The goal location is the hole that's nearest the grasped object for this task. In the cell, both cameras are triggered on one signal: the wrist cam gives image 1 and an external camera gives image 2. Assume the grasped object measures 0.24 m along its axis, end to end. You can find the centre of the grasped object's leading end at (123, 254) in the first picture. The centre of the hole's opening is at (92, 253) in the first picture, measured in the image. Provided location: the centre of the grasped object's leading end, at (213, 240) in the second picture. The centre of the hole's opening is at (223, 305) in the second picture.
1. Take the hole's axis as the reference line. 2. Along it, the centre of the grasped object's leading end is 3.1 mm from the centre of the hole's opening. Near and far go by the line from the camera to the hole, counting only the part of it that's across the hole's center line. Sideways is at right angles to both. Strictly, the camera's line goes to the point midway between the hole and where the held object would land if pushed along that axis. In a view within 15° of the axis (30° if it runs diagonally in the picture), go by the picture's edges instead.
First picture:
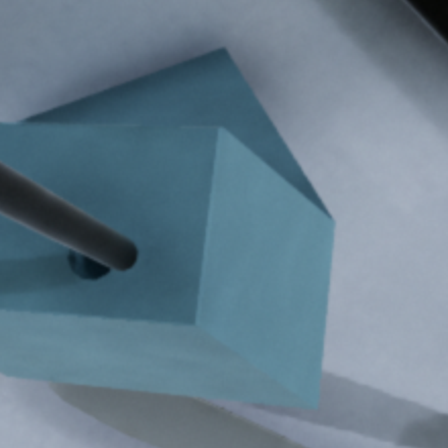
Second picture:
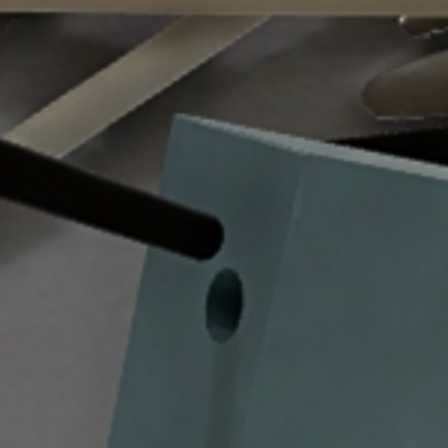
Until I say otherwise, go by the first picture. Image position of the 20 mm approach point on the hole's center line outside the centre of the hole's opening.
(22, 204)

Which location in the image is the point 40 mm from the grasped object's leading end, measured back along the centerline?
(17, 197)

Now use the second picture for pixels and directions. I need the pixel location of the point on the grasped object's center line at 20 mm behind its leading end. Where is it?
(35, 180)

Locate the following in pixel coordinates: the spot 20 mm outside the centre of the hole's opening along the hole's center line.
(29, 280)

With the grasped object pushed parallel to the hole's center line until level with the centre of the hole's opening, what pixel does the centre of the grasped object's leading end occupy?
(241, 244)

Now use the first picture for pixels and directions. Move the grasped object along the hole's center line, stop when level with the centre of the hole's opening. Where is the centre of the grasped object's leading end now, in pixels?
(133, 262)

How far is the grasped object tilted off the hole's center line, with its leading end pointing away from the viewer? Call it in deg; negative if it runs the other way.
11

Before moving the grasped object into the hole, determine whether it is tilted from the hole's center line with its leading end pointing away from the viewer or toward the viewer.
away

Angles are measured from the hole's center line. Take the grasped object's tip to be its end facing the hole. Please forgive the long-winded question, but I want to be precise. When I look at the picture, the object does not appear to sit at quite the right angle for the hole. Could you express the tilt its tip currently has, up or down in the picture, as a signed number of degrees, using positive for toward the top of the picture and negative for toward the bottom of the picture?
+3°

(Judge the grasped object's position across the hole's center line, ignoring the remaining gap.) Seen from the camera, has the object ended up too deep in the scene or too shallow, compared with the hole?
Too shallow

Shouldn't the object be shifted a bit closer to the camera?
No

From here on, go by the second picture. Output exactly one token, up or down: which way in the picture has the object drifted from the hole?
up
